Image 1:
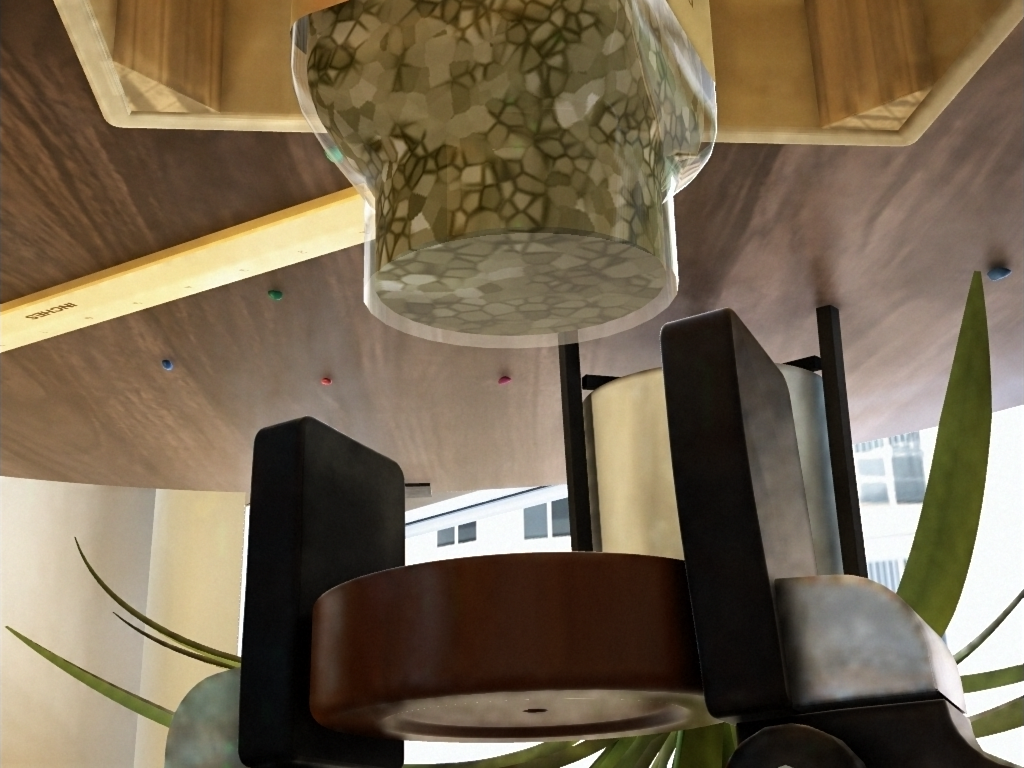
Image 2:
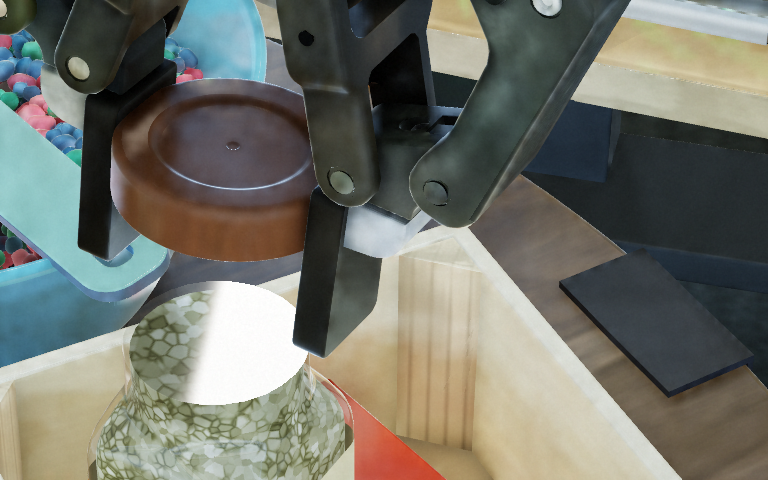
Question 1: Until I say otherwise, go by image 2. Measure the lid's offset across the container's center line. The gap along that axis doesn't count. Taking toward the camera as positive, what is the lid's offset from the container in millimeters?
-1.9 mm
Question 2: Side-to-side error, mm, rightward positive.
3.6 mm
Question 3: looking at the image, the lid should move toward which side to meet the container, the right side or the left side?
the left side
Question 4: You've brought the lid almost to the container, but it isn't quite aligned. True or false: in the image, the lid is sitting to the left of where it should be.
False
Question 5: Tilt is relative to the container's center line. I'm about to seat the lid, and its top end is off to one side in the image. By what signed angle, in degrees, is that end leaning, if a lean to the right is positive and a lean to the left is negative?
4.8°
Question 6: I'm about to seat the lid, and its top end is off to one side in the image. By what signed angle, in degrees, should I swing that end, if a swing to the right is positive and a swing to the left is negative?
-4.8°
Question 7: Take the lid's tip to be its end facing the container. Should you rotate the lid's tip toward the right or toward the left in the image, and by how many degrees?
Toward the right, 4.8°
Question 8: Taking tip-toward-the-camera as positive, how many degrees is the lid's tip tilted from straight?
3.1 degrees
